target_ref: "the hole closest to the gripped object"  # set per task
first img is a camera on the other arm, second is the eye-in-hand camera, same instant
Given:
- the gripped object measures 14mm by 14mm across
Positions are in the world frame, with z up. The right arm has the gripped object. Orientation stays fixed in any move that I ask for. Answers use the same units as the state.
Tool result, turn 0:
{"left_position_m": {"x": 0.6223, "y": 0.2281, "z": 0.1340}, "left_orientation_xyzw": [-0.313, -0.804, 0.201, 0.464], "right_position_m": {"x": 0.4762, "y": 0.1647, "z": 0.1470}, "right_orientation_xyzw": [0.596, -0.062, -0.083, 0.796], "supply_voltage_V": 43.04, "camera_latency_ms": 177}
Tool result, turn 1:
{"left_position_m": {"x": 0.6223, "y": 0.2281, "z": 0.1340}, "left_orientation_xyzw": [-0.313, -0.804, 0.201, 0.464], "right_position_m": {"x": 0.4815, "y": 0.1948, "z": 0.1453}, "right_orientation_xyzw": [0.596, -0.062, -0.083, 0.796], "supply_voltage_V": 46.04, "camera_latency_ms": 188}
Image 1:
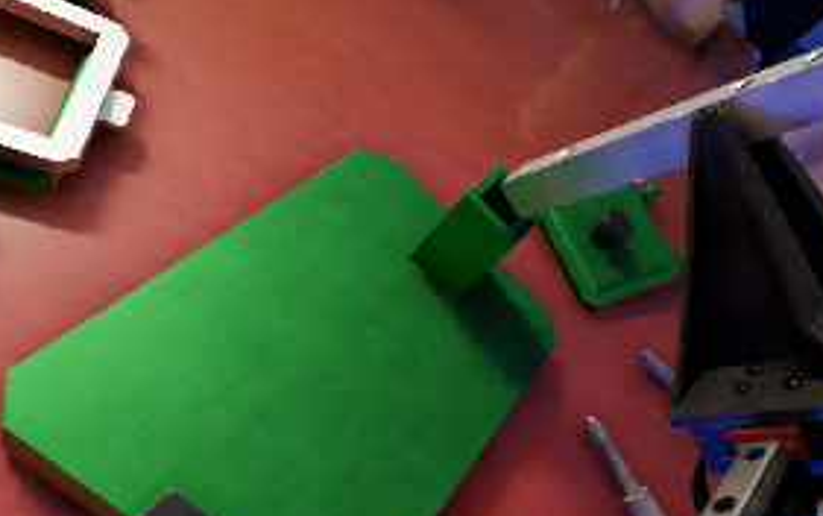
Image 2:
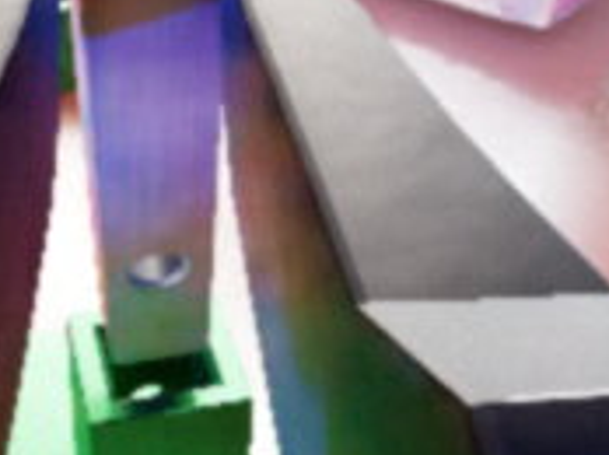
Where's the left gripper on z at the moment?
0.1340

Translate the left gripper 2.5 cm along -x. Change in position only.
{"x": -0.0250, "y": 0.0000, "z": 0.0000}

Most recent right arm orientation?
[0.596, -0.062, -0.083, 0.796]
